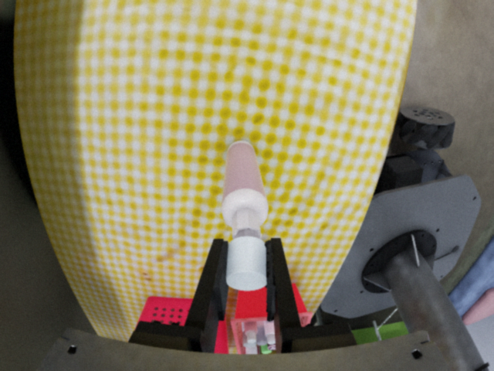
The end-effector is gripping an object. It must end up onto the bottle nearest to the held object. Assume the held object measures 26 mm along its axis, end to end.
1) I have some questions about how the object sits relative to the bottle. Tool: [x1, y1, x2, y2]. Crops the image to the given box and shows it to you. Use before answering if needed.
[210, 190, 310, 290]
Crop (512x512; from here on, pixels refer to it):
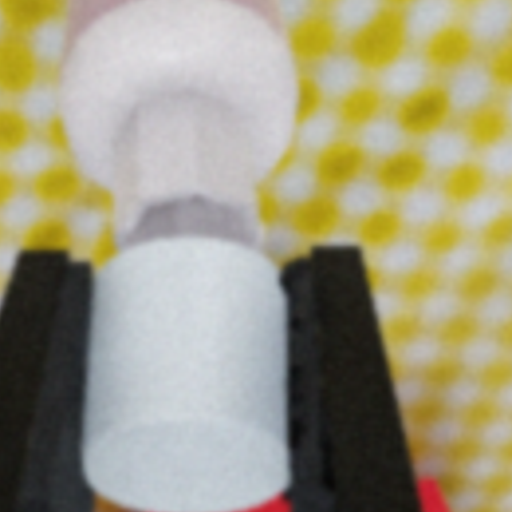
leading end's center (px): (190, 295)
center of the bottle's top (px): (189, 243)
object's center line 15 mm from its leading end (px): (189, 395)
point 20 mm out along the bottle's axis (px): (196, 351)
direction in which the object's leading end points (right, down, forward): [0.01, -0.65, 0.76]
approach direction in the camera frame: [-0.04, -0.51, 0.86]
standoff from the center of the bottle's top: 10.2 mm
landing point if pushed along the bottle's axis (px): (187, 242)
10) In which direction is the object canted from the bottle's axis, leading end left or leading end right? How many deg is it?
right, 4°
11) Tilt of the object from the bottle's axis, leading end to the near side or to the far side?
near side
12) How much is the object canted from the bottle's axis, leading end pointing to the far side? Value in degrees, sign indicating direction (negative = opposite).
-10
